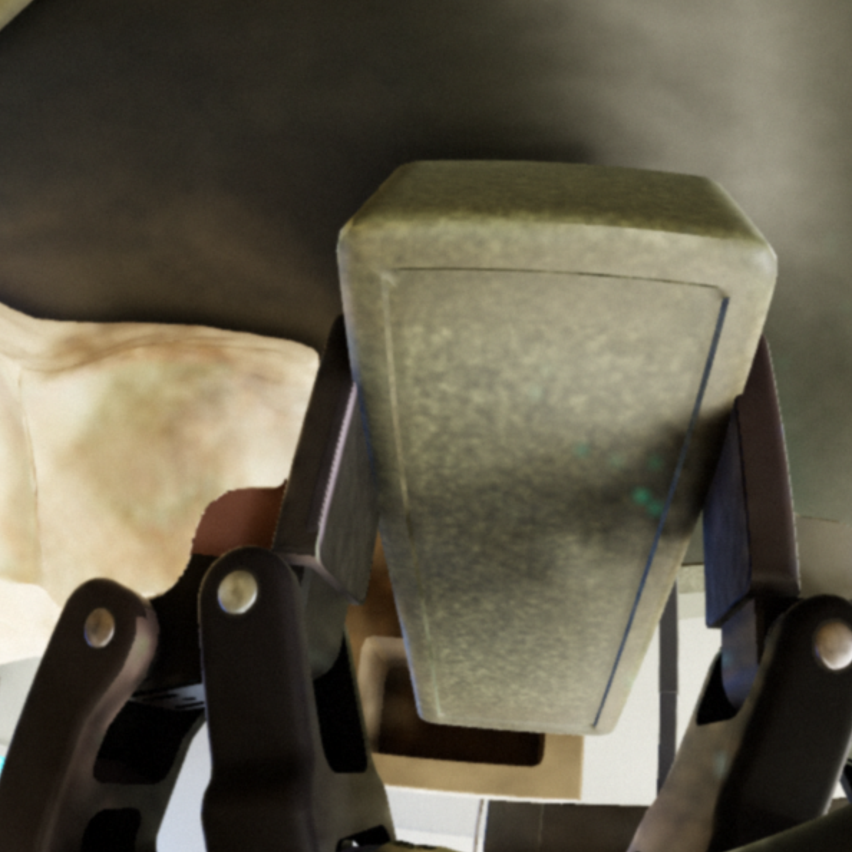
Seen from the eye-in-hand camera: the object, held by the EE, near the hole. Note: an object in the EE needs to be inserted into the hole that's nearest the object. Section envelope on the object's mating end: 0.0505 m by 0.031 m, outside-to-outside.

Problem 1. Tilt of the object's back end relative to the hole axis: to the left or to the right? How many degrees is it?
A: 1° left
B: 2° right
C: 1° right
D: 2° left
B
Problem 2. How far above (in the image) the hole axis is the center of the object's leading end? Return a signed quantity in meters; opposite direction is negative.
0.0041
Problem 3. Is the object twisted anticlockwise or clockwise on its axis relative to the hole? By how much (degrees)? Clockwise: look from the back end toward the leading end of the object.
1° clockwise
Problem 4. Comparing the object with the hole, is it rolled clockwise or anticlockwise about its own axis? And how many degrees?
1° clockwise
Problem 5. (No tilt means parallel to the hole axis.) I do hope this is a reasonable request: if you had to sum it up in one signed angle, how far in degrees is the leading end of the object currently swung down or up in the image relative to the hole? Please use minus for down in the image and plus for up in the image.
-16°
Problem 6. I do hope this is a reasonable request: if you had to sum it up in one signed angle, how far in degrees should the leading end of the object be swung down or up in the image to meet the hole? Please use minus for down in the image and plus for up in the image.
+16°
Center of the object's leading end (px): [517, 681]
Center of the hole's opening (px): [449, 700]
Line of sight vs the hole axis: 12°
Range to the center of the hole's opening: 16.4 cm
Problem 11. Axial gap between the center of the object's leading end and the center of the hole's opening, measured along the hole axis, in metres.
Hard to tell from nearly end-on: probably 0.0000 to 0.0150 m. A side view would help.
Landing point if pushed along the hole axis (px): [517, 684]
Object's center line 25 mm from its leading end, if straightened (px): [519, 658]
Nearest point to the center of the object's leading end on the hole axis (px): [448, 697]
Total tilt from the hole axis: 16°
